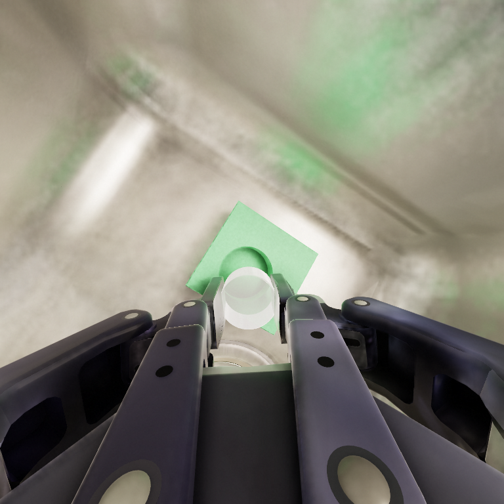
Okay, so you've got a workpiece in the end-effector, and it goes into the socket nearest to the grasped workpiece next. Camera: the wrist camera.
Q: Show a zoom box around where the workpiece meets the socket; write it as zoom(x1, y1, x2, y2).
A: zoom(170, 210, 320, 360)
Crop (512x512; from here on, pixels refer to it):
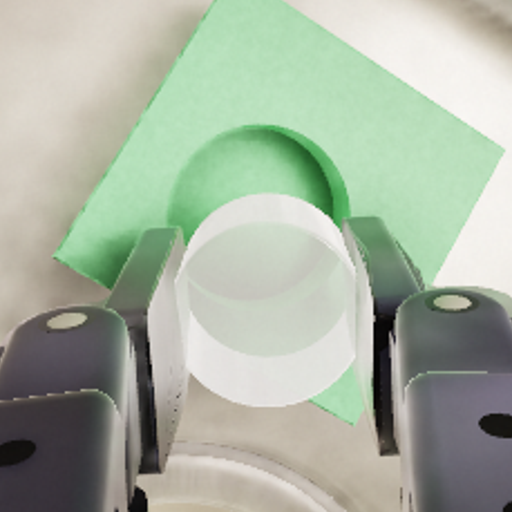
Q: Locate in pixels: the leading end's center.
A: (267, 276)
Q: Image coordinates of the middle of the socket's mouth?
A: (260, 217)
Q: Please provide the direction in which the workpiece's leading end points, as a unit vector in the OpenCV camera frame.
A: [-0.01, -0.16, 0.99]
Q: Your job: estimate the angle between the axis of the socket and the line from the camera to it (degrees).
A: 12
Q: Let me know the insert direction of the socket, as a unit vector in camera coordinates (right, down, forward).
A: [-0.21, 0.02, 0.98]
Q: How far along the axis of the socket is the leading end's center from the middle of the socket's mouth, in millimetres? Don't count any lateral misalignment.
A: Can't tell exactly from nearly end-on: probably 0 to 11 mm. A look from the side would help.
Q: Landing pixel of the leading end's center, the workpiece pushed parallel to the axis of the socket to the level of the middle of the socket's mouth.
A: (262, 272)
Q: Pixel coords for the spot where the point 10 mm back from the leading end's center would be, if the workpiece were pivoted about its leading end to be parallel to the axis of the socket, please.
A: (280, 286)
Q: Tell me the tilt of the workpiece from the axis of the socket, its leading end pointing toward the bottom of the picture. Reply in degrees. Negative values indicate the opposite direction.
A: -11
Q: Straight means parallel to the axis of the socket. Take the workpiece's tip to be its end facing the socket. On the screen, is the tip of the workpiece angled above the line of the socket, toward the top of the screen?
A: Yes
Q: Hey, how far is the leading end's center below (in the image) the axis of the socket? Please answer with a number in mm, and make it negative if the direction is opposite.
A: 10
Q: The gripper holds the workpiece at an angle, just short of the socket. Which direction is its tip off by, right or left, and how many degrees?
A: Right, 11 degrees
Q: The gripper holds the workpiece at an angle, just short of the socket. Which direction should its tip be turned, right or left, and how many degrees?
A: Left, 11 degrees
